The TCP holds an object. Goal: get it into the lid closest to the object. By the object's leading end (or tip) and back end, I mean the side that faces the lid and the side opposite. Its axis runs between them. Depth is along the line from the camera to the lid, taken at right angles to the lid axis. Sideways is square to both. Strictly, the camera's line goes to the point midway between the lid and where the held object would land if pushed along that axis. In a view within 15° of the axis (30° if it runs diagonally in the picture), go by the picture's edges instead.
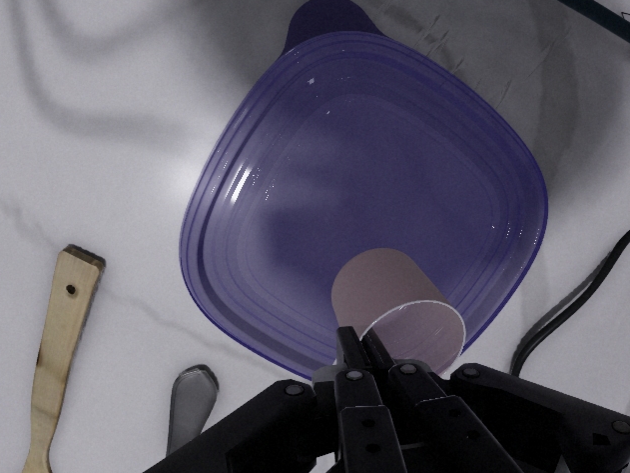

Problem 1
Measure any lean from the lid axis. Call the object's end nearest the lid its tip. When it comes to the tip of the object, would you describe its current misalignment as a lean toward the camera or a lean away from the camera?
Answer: Toward
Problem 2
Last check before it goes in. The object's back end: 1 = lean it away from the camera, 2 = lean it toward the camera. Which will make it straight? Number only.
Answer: 2
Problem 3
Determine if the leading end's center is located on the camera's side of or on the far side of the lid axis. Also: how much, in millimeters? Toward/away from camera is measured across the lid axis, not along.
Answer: 17.1 mm to the far side
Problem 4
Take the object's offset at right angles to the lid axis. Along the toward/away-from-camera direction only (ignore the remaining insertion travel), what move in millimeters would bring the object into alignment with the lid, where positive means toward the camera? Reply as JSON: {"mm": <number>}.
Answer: {"mm": 17.1}
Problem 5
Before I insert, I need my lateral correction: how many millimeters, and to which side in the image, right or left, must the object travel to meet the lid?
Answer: 12.0 mm, right
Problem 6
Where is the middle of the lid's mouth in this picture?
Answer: (378, 242)
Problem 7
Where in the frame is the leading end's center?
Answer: (374, 287)
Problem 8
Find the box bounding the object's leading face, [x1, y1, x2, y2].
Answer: [331, 246, 416, 324]
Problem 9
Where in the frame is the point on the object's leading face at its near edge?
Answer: (355, 254)
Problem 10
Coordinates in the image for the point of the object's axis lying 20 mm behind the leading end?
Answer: (388, 311)
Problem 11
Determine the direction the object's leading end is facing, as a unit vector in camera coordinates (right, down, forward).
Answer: [-0.11, -0.55, 0.83]
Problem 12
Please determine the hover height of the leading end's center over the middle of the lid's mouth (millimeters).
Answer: 4.3
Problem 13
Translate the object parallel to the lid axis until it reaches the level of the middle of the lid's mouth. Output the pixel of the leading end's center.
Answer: (373, 283)
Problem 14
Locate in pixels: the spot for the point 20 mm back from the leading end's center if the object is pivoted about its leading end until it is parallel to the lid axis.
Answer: (384, 306)
